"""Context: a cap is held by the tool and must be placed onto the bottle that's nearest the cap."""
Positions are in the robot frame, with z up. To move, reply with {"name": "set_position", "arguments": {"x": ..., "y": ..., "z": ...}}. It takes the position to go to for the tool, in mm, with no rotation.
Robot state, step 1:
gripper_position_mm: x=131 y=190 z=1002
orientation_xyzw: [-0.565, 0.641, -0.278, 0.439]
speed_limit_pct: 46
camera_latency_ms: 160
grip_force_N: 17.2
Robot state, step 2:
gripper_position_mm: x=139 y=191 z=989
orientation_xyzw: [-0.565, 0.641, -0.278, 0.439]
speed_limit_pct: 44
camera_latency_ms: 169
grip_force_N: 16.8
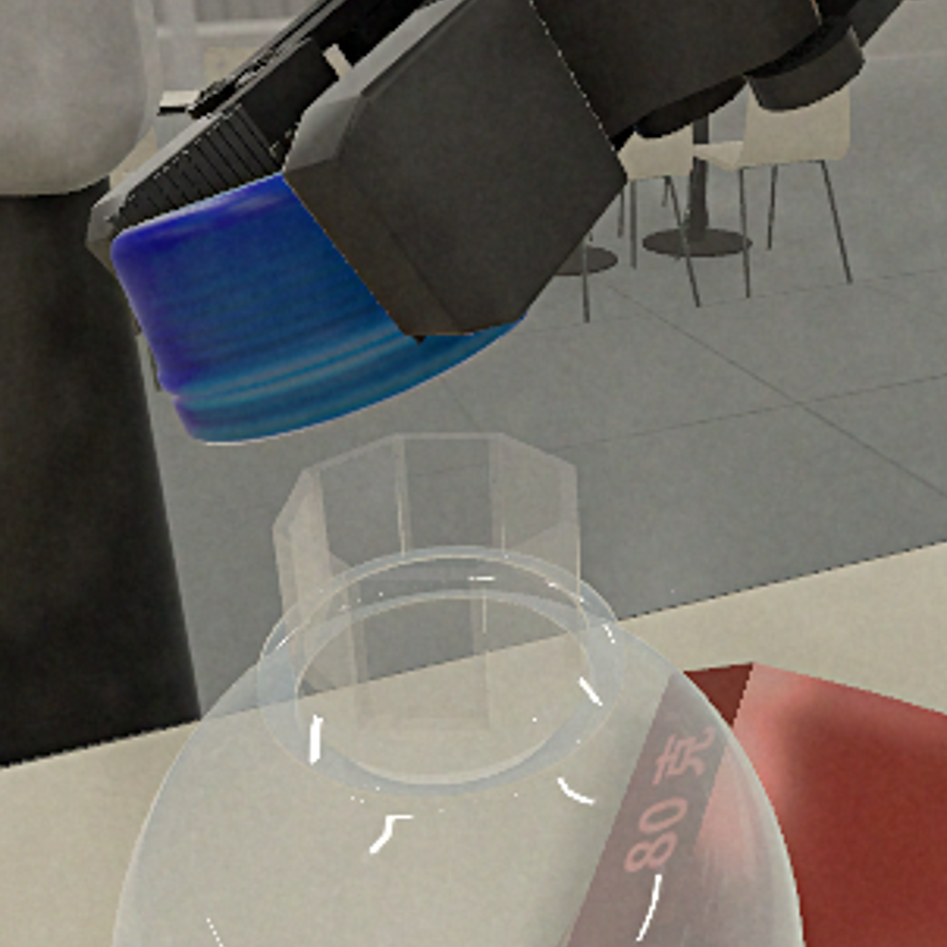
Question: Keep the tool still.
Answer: {"name": "set_position", "arguments": {"x": 139, "y": 191, "z": 989}}

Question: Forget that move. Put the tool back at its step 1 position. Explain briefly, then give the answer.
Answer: Now at x=139 y=191 z=989
Move by x=-8 y=-1 z=13
x: 139 - 8 = 131
y: 191 - 1 = 190
z: 989 + 13 = 1002
Answer: {"name": "set_position", "arguments": {"x": 131, "y": 190, "z": 1002}}
